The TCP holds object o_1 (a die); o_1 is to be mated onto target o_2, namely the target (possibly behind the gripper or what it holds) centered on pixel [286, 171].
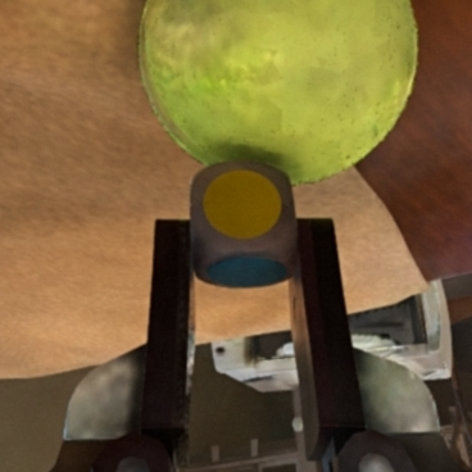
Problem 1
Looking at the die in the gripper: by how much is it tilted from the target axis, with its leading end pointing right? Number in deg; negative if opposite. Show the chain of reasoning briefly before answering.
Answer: Leading end at (239, 181)
10 mm back along its center line: (241, 226)
If it were straight, that would be at (242, 227)
The difference has a component of 0.1 px left
At about 5.04 px/mm, that's 0.1 / 5.04 = 0.0 mm
Its rear end leans asin(0.0 / 10) = 0° that way
Final answer: 0
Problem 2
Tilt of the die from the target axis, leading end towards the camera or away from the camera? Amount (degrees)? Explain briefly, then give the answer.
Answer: If it were straight, the die would be seen about 64° from end-on
It's seen about 61° from end-on
Its rear end leans 64 - 61 = 3° towards the camera, so its leading end points away from the camera
Final answer: away, 3°
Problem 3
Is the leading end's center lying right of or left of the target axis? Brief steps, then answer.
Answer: Leading end at (239, 181), target at (286, 171)
Gap along the axis ≈ 2.7 mm
Pushed straight on, it lands at (239, 169)
Its miss has a component of 46.8 px left
Scale that way ≈ 4.77 px/mm
Offset = 46.8 / 4.77 = 9.8 mm
Final answer: left
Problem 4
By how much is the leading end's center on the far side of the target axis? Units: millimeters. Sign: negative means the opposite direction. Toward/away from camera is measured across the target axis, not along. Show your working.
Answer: Leading end at (239, 181), target at (286, 171)
Gap along the axis ≈ 2.7 mm
Pushed straight on, it lands at (239, 169)
Its miss has a component of 4.3 px towards the camera
Scale that way ≈ 2.15 px/mm
Offset = 4.3 / 2.15 = 2.0 mm
Final answer: -2.0
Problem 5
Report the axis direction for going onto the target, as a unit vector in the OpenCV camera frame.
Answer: [-0.03, -0.80, 0.59]
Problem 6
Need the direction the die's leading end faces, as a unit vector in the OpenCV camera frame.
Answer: [-0.02, -0.77, 0.63]
